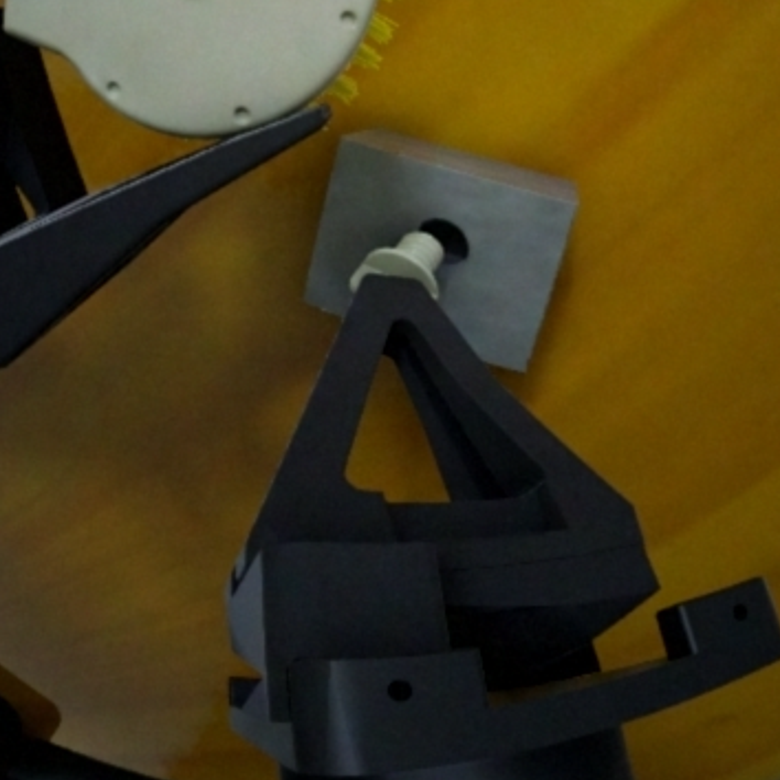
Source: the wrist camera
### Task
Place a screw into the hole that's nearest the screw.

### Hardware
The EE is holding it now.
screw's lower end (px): (424, 247)
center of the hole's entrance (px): (437, 248)
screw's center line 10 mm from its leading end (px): (408, 270)
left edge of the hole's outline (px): (407, 247)
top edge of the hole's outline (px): (437, 218)
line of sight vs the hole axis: 18°
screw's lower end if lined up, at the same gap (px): (433, 254)
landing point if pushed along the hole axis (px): (429, 241)
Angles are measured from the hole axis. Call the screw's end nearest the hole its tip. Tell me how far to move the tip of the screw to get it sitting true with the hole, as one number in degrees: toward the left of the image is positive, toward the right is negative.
12°
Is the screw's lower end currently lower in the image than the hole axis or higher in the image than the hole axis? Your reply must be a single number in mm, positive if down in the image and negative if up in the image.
-2
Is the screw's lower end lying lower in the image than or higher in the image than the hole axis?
higher
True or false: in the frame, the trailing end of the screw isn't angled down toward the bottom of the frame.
False
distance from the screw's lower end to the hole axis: 3 mm
